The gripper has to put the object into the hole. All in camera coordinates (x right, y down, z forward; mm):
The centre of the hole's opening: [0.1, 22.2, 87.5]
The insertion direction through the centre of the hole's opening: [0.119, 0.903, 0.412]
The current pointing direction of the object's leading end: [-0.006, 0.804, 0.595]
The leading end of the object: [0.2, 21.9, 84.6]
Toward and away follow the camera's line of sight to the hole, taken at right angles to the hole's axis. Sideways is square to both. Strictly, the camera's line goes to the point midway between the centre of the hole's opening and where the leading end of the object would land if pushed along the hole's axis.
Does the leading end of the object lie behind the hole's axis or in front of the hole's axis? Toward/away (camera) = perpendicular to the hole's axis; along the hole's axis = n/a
In front

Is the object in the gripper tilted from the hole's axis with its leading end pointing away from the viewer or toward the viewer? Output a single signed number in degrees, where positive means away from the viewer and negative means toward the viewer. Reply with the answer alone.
13

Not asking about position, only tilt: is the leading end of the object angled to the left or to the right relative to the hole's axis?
Left

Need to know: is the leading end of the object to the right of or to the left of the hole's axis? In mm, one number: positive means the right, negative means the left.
0.0
